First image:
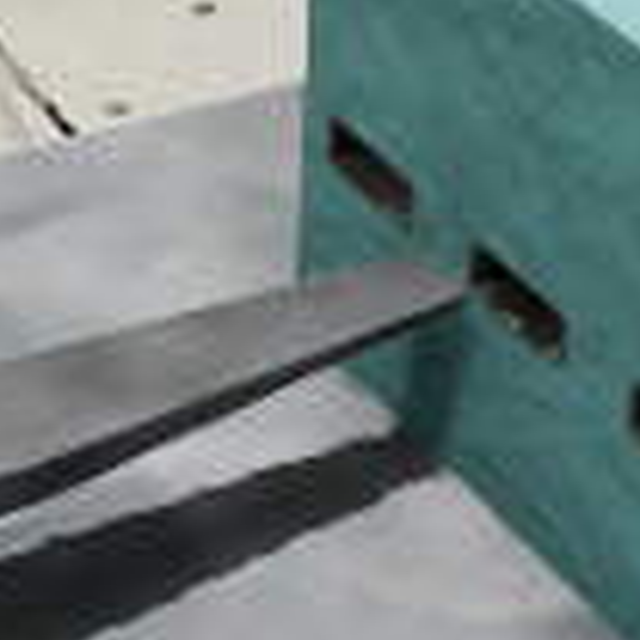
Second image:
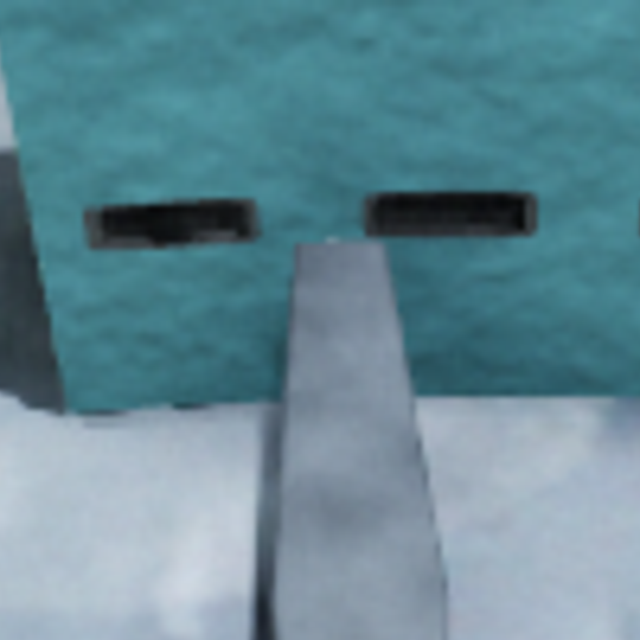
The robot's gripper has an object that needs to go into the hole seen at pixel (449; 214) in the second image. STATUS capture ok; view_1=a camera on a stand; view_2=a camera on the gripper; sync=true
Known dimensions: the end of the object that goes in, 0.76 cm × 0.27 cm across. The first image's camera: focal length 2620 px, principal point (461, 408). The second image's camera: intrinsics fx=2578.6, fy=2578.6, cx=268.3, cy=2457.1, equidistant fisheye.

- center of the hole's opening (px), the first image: (517, 303)
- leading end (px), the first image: (444, 275)
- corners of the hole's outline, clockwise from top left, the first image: (477, 243), (563, 317), (557, 364), (473, 290)
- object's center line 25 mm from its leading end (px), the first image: (76, 408)
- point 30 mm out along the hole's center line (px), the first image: (58, 473)
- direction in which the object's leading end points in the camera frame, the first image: [0.81, -0.32, 0.50]
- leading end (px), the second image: (339, 244)
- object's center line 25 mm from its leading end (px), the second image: (357, 547)
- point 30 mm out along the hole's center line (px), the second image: (478, 586)
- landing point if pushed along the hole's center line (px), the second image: (338, 236)
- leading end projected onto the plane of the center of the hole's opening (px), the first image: (453, 272)

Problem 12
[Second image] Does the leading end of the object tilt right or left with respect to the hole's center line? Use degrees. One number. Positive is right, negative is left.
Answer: 0

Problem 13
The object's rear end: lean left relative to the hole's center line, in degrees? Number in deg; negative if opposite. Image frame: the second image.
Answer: 0

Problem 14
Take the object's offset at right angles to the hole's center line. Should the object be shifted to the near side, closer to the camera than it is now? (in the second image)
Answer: Yes

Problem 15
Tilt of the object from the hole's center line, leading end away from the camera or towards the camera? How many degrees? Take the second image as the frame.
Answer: 0°

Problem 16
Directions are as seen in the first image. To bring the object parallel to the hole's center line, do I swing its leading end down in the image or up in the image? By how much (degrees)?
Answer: 0°
